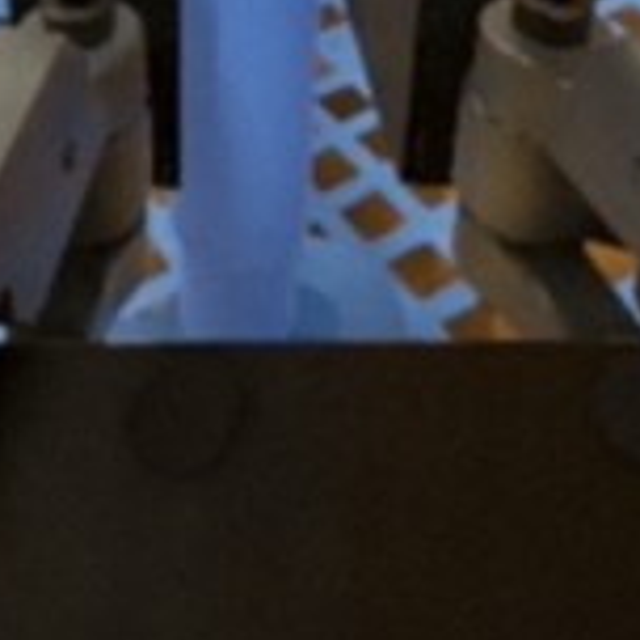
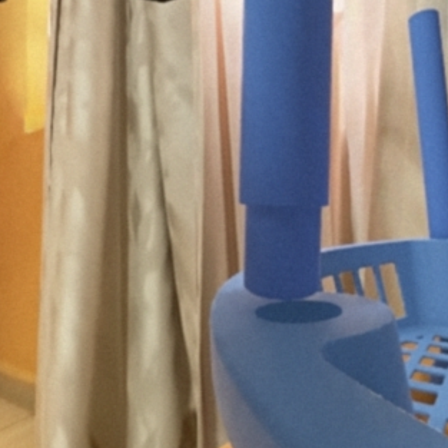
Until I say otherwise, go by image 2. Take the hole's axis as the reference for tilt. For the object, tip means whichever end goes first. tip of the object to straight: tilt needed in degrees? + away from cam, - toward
-5°

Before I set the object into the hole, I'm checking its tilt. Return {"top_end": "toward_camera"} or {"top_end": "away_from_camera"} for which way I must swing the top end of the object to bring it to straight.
{"top_end": "away_from_camera"}

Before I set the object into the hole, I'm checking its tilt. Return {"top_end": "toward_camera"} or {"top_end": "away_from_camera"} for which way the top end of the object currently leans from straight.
{"top_end": "toward_camera"}

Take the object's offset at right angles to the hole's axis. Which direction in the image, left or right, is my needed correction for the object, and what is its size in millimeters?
Right, 3 mm

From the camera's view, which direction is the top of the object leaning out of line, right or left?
Right

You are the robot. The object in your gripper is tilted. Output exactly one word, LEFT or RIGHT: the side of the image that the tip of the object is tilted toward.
LEFT

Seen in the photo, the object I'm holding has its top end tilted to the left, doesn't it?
No

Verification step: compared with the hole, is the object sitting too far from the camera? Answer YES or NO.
YES
